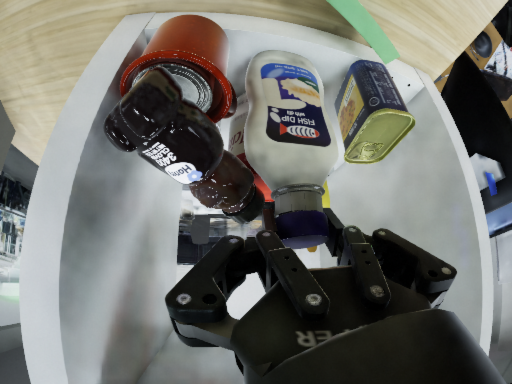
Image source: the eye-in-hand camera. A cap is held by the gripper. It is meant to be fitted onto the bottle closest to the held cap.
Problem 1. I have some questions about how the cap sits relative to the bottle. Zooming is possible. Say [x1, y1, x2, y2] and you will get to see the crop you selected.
[250, 170, 350, 270]
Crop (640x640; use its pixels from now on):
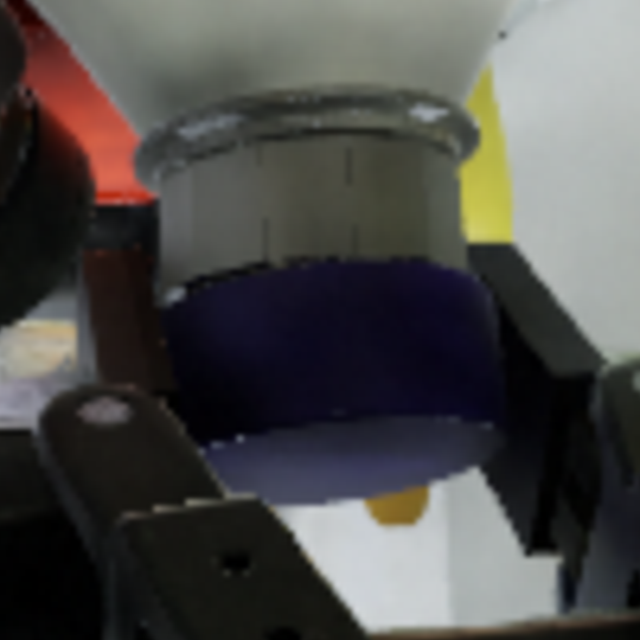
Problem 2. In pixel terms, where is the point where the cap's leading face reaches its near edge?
[309, 256]
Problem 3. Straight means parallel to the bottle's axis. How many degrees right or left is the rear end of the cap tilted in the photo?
2.1° right.
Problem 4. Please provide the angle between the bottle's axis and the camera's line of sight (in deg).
77.0
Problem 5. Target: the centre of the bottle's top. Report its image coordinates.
[316, 296]
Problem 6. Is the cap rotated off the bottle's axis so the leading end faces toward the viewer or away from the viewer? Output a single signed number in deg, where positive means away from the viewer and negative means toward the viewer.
+7.5
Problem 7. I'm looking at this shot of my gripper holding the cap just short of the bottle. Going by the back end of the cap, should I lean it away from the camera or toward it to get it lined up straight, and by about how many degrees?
Away from the camera, 7.5°
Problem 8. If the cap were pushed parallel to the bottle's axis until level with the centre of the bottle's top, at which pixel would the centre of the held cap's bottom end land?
[313, 297]
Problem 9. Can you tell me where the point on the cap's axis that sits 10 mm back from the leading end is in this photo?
[323, 408]
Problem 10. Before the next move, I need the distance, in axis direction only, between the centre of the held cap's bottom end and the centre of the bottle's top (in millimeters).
3.1
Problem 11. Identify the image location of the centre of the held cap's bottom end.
[315, 324]
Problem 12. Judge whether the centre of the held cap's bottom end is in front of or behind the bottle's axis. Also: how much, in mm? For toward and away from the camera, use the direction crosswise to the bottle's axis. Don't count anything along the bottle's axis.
Can't tell exactly from this view: somewhere between 9.0 mm in front and 5.0 mm behind. I'd look again from closer, or from another side.
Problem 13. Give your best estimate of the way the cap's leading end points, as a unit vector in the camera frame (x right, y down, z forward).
[-0.02, -0.89, 0.46]
